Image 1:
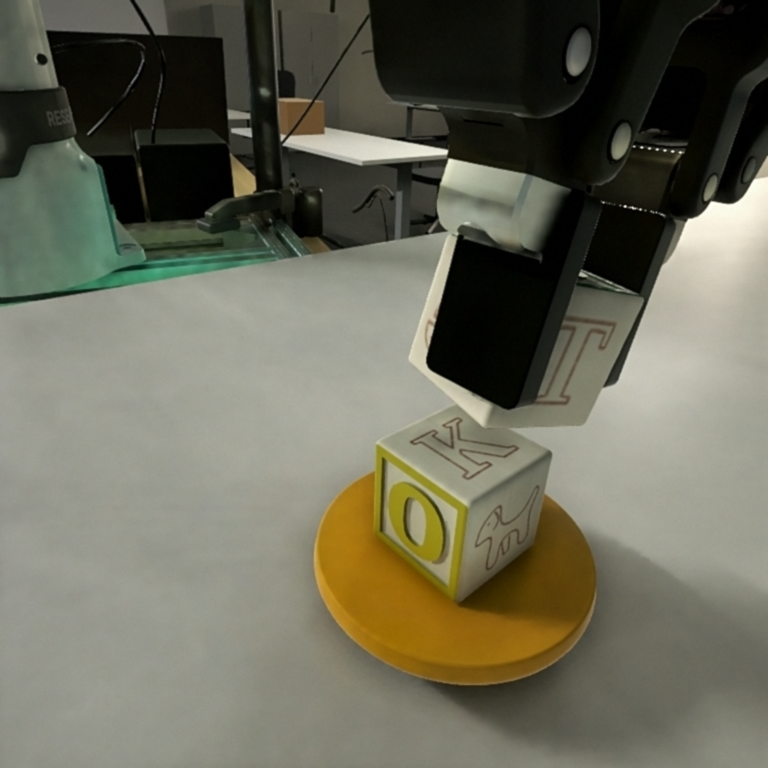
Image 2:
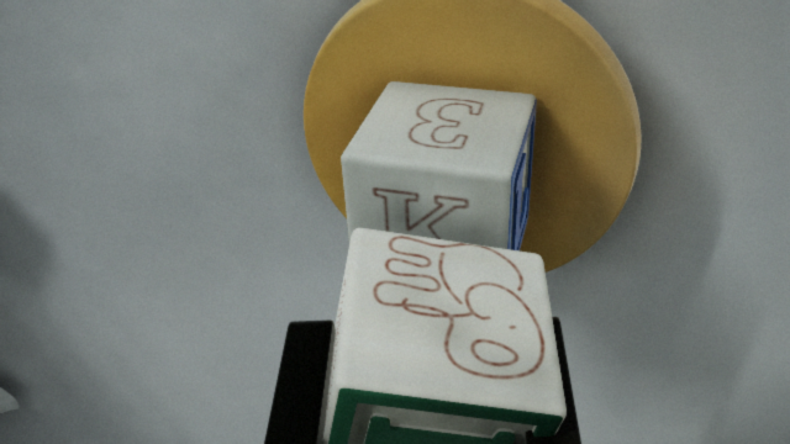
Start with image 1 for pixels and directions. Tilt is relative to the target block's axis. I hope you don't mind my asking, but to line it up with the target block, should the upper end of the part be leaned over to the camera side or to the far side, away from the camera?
Camera side

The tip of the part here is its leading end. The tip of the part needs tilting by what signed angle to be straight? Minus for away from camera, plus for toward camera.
-8°

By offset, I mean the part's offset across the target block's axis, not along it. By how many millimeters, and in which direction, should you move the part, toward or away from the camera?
2 mm toward the camera

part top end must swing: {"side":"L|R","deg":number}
{"side":"L","deg":13}

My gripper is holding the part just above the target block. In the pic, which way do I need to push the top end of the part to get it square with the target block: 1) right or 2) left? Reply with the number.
2

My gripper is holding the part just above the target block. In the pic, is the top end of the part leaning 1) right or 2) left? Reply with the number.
1

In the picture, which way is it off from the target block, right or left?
right

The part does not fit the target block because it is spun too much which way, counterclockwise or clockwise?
clockwise

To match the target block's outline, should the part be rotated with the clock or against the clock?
against
